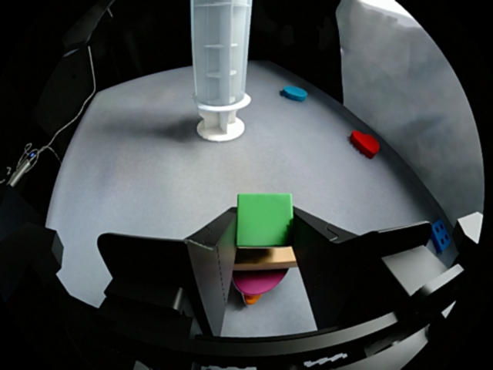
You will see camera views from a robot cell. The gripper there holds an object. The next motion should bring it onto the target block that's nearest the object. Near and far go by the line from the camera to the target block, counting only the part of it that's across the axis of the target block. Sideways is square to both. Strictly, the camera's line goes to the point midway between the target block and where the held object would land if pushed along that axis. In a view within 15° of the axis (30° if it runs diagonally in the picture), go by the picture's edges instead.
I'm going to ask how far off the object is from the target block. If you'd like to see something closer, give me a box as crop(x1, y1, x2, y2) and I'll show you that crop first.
crop(190, 140, 360, 310)
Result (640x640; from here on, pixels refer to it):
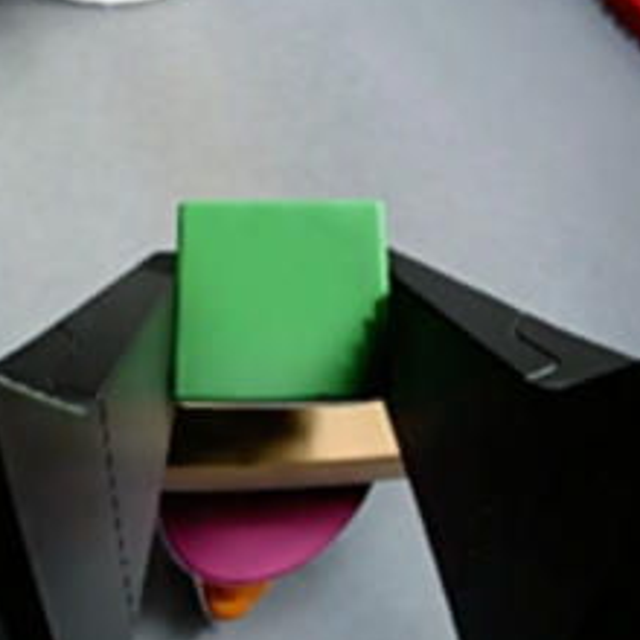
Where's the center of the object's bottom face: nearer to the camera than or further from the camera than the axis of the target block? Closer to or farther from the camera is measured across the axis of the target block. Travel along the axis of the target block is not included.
Further
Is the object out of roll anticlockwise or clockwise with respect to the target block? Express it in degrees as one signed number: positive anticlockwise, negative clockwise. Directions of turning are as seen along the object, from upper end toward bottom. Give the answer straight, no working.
-1.9
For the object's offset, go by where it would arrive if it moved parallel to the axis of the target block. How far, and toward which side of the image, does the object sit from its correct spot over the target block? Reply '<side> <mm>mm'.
left 12.0mm
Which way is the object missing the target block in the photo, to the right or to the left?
It's missing it to the left.
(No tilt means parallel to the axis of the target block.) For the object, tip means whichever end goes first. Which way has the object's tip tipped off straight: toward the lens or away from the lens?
Away from the lens, by 17.7°.
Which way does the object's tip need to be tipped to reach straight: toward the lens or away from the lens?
Toward the lens, by 17.7°.
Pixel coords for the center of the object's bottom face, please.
[270, 326]
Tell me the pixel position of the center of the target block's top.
[312, 402]
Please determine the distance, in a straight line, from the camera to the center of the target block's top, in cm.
12.6 cm
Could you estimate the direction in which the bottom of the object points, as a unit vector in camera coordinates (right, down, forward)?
[0.02, 0.36, 0.93]
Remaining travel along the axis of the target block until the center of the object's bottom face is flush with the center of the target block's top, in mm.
9.0 mm
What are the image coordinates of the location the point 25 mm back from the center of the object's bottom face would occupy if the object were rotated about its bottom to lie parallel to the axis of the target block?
[294, 249]
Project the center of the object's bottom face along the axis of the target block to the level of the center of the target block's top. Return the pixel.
[263, 347]
